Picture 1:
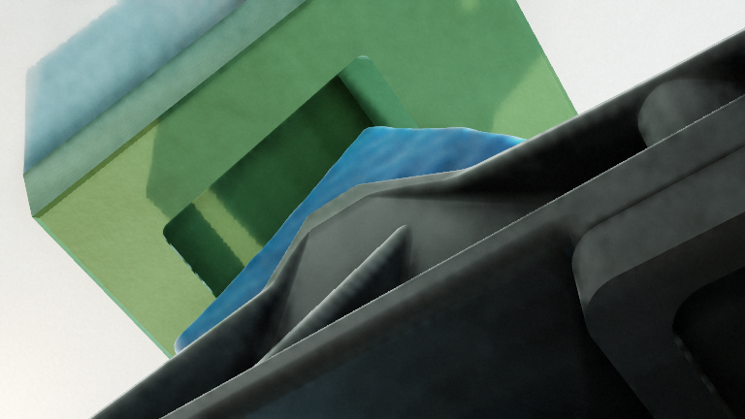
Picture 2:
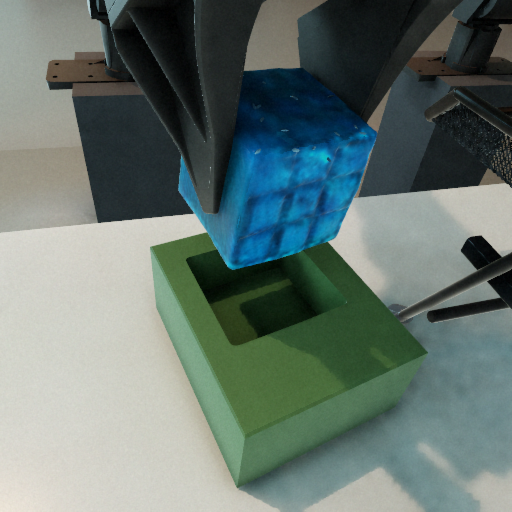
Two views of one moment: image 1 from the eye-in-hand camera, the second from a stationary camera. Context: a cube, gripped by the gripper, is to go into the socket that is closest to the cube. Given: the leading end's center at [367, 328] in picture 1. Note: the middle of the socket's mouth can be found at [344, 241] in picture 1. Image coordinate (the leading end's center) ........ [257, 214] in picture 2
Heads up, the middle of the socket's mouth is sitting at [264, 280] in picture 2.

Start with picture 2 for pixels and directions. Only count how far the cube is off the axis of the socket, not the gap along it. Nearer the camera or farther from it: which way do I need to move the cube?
Nearer the camera.
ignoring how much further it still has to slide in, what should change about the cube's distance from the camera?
make it closer
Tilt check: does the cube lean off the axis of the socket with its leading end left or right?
Left
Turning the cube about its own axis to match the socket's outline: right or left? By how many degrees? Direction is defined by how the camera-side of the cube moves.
Left, 3°
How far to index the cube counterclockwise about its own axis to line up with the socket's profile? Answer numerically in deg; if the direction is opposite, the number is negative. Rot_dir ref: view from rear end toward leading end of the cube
-3
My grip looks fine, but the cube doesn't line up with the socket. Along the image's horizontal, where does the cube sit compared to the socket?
To the left of it.
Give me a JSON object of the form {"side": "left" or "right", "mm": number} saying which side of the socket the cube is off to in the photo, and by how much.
{"side": "left", "mm": 7.8}
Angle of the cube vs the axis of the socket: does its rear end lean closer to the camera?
Yes
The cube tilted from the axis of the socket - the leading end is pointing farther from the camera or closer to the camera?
Farther
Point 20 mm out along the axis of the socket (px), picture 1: [379, 262]
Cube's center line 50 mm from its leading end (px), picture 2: [279, 126]
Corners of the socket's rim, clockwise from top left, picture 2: [183, 258], [287, 229], [349, 303], [232, 347]
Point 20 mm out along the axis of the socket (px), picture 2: [268, 253]
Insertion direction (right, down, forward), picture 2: [-0.09, 0.73, 0.68]
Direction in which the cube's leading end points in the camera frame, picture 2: [-0.18, 0.66, 0.73]
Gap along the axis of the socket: 35.5 mm
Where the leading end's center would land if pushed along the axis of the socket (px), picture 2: [251, 265]
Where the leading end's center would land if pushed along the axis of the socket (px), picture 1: [307, 279]
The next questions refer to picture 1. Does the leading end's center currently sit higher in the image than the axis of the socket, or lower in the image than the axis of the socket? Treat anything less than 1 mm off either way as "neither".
Lower
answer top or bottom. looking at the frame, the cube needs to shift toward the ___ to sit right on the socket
top
